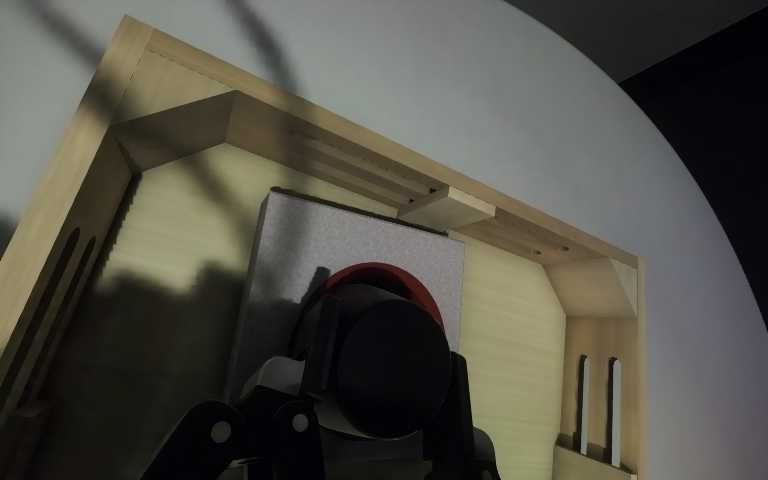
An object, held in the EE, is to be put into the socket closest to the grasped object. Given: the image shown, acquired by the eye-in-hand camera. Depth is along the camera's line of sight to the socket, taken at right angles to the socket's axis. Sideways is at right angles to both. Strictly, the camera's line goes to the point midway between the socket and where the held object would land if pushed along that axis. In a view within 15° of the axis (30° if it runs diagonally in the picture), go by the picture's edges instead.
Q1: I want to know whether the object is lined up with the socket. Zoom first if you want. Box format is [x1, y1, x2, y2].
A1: [110, 190, 400, 480]
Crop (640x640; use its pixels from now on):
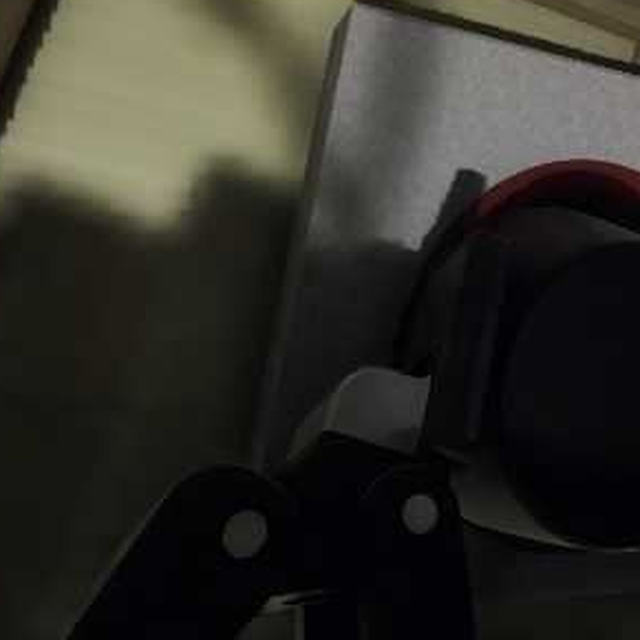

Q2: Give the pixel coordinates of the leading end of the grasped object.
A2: (544, 362)

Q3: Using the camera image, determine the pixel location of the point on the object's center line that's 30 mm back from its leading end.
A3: (614, 385)

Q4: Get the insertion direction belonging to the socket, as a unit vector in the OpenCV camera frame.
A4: [-0.47, 0.16, 0.87]

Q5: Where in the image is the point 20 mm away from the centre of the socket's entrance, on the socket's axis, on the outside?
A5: (636, 359)

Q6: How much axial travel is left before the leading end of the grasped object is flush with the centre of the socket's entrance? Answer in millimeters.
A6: 2 mm

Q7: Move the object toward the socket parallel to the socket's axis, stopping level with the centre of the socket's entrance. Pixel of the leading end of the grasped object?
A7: (541, 361)

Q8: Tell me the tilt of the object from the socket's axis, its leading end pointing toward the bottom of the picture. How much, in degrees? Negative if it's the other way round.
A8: 0

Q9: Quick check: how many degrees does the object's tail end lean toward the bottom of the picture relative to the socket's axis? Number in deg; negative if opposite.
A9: 0

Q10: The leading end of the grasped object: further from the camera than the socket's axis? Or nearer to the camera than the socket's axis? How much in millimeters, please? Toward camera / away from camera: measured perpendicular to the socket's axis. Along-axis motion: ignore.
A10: nearer, 10 mm

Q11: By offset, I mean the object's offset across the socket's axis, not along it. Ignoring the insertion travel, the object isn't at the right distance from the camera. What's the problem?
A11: It's too close to the camera.

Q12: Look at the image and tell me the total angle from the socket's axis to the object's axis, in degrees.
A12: 1°
